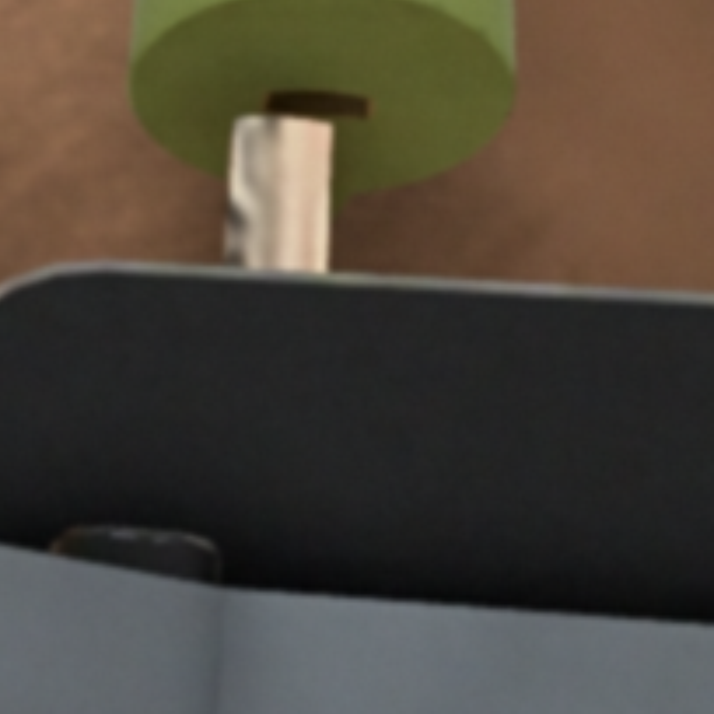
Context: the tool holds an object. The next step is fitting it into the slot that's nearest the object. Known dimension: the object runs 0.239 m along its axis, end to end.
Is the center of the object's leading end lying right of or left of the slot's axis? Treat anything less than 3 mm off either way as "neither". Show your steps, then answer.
Leading end at [282, 127], slot at [318, 102]
Gap along the axis ≈ 5.4 mm
Pushed straight in, it lands at [284, 91]
Its miss has a component of 34.9 px left
Scale that way ≈ 7.65 px/mm
Offset = 34.9 / 7.65 = 4.6 mm
Answer: left
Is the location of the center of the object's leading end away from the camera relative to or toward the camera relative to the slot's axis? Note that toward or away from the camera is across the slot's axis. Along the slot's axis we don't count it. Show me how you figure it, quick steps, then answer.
Leading end at [282, 127], slot at [318, 102]
Gap along the axis ≈ 5.4 mm
Pushed straight in, it lands at [284, 91]
Its miss has a component of 10.4 px toward the camera
Scale that way ≈ 4.15 px/mm
Offset = 10.4 / 4.15 = 2.5 mm
Answer: toward
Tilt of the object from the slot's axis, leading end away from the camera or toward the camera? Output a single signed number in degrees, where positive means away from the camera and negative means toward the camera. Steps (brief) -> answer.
Leading end at [282, 127]
10 mm back along its center line: [279, 195]
If it were straight, that would be at [279, 195]
The difference has a component of 0.3 px away from the camera
At about 3.82 px/mm, that's 0.3 / 3.82 = 0.1 mm
Its back end leans asin(0.1 / 10) = 1° that way, so its leading end points toward the camera
Answer: -1
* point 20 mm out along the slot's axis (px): [314, 237]
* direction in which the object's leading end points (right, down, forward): [0.07, -0.91, 0.40]
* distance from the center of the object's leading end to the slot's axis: 5.2 mm
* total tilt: 1°
